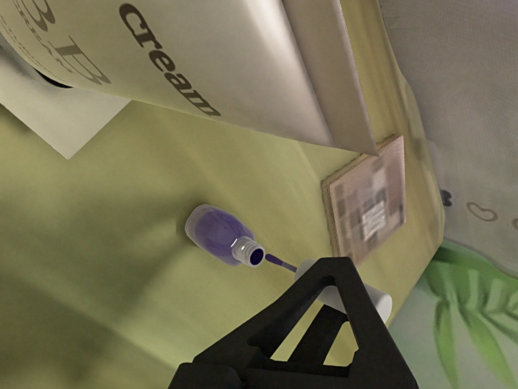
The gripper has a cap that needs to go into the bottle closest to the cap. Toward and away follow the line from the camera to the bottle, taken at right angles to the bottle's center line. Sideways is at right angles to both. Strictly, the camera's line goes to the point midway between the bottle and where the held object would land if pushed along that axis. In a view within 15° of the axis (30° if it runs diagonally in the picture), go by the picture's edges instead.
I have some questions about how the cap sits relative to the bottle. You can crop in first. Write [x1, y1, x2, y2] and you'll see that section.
[220, 220, 320, 320]
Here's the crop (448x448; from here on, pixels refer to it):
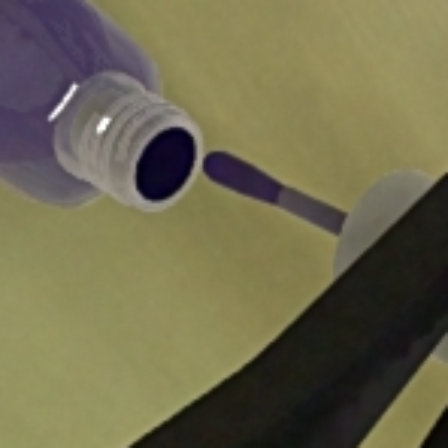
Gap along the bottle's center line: 0.3 mm
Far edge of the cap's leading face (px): [220, 168]
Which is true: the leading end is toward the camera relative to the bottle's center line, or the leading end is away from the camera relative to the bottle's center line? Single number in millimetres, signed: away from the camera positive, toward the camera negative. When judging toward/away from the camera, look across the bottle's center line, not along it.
6.1
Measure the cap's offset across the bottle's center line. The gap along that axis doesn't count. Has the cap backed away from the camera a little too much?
Yes
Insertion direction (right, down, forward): [-0.63, -0.26, 0.73]
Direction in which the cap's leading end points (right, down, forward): [-0.66, -0.20, 0.72]
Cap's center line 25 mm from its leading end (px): [368, 236]
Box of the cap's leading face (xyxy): [198, 146, 222, 178]
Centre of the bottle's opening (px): [166, 164]
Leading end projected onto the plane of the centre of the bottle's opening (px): [209, 161]
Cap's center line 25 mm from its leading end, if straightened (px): [361, 251]
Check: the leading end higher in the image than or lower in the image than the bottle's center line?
Higher
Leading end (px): [210, 162]
